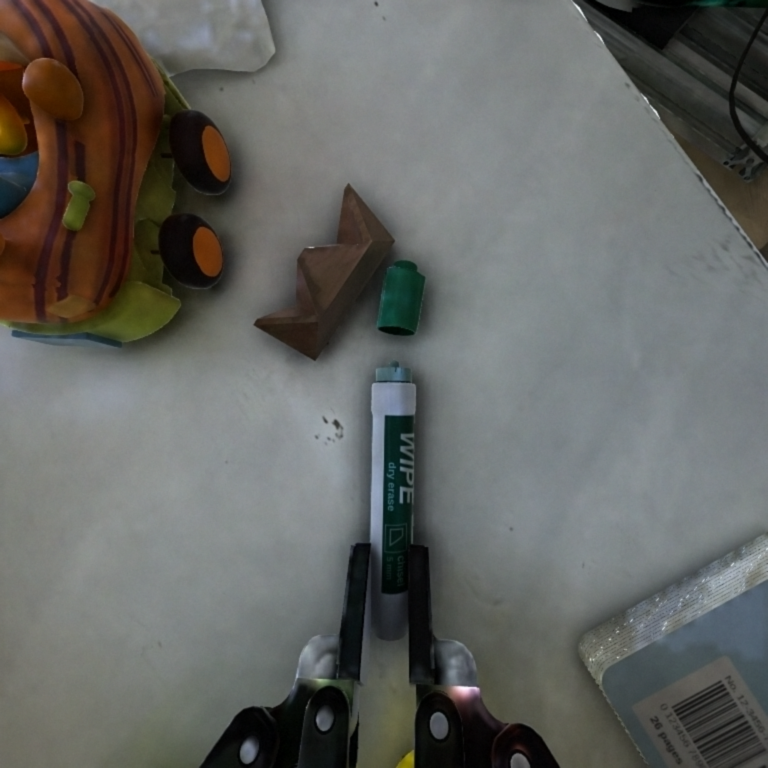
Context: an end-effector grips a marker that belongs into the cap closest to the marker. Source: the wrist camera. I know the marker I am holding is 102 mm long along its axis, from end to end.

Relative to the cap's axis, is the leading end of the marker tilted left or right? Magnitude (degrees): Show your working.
Leading end at (394, 359)
50 mm back along its center line: (392, 487)
If it were straight, that would be at (377, 486)
The difference has a component of 15.2 px right
At about 2.58 px/mm, that's 15.2 / 2.58 = 5.9 mm
Its back end leans asin(5.9 / 50) = 7° that way, so its leading end points left
Answer: left, 7°

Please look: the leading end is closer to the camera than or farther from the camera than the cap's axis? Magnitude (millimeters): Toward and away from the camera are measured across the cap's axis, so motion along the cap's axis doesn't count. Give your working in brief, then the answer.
Leading end at (394, 359), cap at (396, 331)
Gap along the axis ≈ 11.9 mm
Pushed straight in, it lands at (398, 330)
Its miss has a component of 1.0 px closer to the camera
Scale that way ≈ 0.56 px/mm
Offset = 1.0 / 0.56 = 1.8 mm
Answer: closer, 1.8 mm
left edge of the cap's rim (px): (378, 328)
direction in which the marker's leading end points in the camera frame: [0.02, -1.00, 0.05]
